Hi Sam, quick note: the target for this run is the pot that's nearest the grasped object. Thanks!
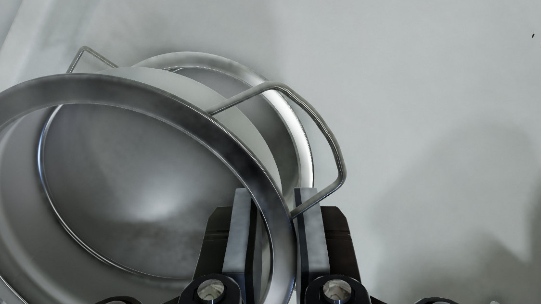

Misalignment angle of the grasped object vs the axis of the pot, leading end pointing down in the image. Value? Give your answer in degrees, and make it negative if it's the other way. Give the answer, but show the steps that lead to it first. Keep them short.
Leading end at (156, 187)
30 mm back along its center line: (117, 247)
If it were straight, that would be at (113, 229)
The difference has a component of 18.7 px down in the image
At about 3.36 px/mm, that's 18.7 / 3.36 = 5.6 mm
Its back end leans asin(5.6 / 30) = 11° that way, so its leading end points up in the image
Answer: -11
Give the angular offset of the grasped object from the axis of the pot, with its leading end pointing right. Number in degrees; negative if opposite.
0
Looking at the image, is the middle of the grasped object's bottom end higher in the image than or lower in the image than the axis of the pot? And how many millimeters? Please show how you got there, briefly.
Leading end at (156, 187), pot at (193, 173)
Gap along the axis ≈ 33.0 mm
Pushed straight in, it lands at (187, 157)
Its miss has a component of 16.5 px up in the image
Scale that way ≈ 2.33 px/mm
Offset = 16.5 / 2.33 = 7.1 mm
Answer: 7.1 mm higher
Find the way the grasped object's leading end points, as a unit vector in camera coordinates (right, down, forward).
[0.14, -0.43, 0.89]
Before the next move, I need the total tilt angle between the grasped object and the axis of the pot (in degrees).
11
